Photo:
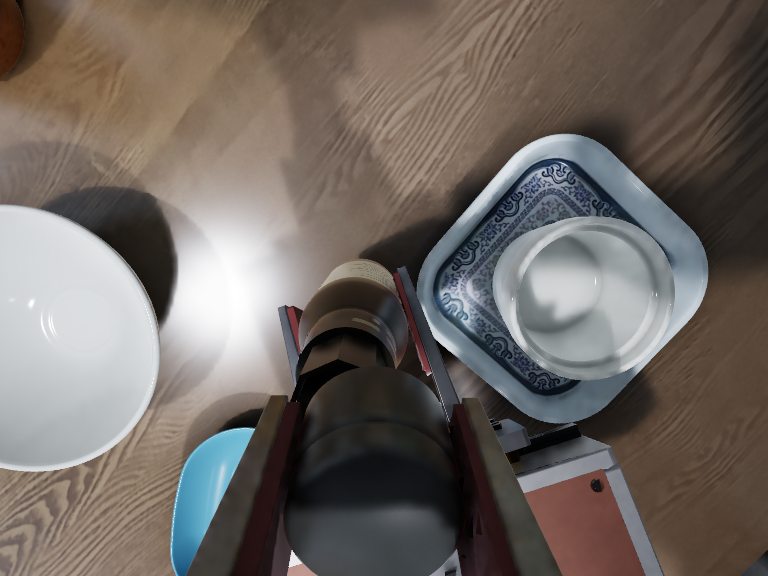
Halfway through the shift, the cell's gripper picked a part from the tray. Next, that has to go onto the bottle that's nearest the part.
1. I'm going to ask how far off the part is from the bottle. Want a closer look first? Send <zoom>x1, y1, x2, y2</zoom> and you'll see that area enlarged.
<zoom>280, 306, 550, 576</zoom>
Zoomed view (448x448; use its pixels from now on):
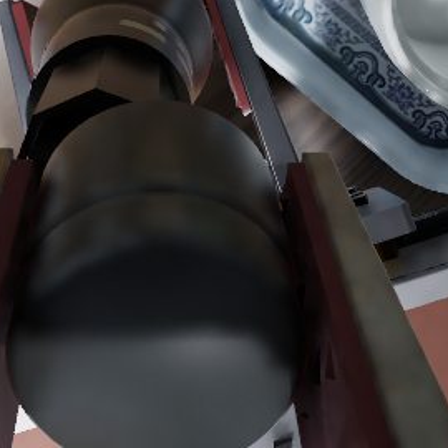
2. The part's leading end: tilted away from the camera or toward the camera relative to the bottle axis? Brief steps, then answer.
If it were straight, the part would be seen about 26° from end-on
It's seen about 34° from end-on
Its back end leans 34 - 26 = 8° away from the camera, so its leading end points toward the camera
Answer: Toward
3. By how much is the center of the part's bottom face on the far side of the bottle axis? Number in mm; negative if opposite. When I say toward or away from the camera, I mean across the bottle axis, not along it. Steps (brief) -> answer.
Leading end at (156, 207), bottle at (99, 172)
Gap along the axis ≈ 11.7 mm
Pushed straight on, it lands at (156, 170)
Its miss has a component of 7.3 px toward the camera
Scale that way ≈ 6.45 px/mm
Offset = 7.3 / 6.45 = 1.1 mm
Answer: -1.1
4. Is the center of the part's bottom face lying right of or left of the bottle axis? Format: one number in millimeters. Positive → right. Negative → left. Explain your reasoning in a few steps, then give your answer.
Leading end at (156, 207), bottle at (99, 172)
Gap along the axis ≈ 11.7 mm
Pushed straight on, it lands at (156, 170)
Its miss has a component of 57.4 px right
Scale that way ≈ 6.83 px/mm
Offset = 57.4 / 6.83 = 8.4 mm
Answer: 8.4
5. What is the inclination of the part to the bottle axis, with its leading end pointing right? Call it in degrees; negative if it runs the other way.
-1
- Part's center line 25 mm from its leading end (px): (157, 354)
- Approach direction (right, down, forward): [-0.02, -0.16, 0.99]
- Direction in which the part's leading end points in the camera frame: [-0.02, -0.29, 0.96]
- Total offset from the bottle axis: 8.5 mm
